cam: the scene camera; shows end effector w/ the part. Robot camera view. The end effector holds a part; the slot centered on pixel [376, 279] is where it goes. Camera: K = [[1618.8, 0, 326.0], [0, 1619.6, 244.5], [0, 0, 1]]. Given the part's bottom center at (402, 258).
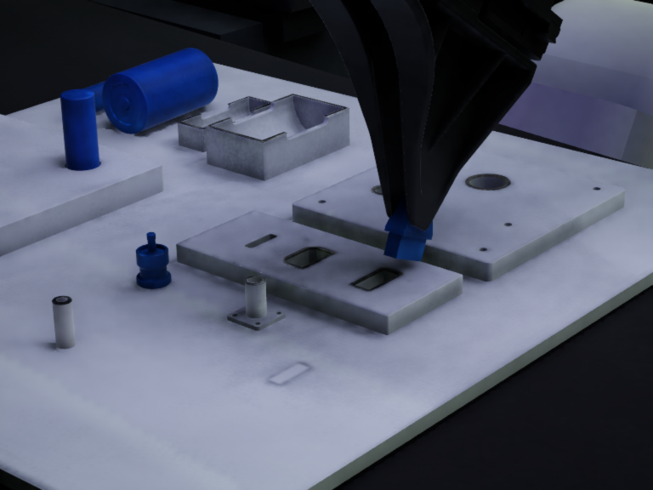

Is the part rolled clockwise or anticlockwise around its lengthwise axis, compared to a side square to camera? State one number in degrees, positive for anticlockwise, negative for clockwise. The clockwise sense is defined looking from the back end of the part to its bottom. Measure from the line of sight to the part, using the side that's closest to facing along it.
-35
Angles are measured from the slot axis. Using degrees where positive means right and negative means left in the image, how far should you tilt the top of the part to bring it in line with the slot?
-14°
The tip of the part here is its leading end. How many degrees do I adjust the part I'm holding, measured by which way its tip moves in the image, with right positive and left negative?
14°
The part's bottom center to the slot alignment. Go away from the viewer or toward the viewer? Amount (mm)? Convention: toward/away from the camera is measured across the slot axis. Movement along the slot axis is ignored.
Toward, 9.4 mm
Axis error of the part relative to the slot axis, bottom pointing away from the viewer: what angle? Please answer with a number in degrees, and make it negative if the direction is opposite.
-19
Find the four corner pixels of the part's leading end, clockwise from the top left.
(383, 254), (408, 257), (421, 261), (396, 258)
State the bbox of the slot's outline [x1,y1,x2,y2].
[352, 268, 399, 290]
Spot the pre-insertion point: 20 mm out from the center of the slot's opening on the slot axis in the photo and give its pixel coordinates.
(376, 233)
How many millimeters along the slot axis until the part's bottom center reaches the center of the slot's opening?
5.1 mm
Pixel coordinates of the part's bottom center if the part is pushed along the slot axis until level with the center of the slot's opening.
(402, 269)
